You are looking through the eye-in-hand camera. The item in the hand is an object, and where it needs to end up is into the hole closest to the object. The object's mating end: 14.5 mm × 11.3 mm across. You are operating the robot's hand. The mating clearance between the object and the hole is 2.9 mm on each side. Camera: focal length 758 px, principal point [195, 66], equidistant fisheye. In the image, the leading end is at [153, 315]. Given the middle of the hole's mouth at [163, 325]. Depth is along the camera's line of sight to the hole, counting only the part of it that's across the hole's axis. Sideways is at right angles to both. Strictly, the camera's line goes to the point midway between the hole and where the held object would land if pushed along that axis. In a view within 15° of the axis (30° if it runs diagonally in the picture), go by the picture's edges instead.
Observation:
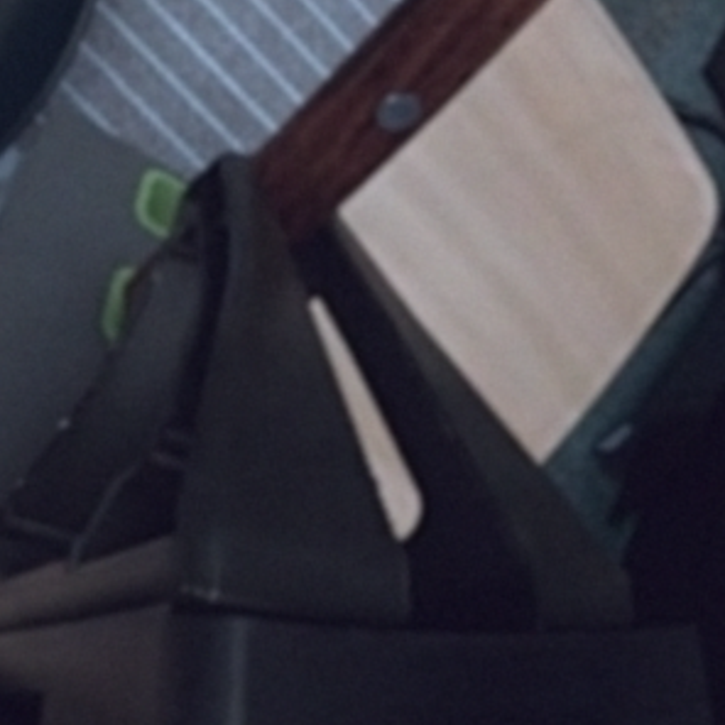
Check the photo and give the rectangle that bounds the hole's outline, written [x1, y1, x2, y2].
[109, 271, 211, 381]

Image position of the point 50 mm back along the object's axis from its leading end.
[331, 147]

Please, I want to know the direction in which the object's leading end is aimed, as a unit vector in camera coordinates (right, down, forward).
[-0.54, 0.67, 0.52]

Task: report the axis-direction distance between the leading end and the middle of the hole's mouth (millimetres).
6.5 mm

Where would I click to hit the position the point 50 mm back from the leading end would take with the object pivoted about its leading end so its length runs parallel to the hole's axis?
[330, 130]

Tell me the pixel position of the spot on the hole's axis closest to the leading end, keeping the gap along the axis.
[181, 307]

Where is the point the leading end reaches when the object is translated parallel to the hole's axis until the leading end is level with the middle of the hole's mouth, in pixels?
[135, 333]

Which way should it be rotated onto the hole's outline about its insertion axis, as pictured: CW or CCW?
CW

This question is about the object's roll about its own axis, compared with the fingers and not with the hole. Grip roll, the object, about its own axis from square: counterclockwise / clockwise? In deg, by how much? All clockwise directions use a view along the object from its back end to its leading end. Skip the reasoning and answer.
counterclockwise, 5 degrees

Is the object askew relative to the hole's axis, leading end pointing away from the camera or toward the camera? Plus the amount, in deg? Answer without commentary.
away, 4 degrees

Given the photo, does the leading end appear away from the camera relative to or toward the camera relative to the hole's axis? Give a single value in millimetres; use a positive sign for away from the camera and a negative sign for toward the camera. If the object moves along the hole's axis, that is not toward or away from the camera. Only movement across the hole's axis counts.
-7.1

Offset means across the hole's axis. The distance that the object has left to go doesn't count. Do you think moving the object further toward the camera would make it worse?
Yes
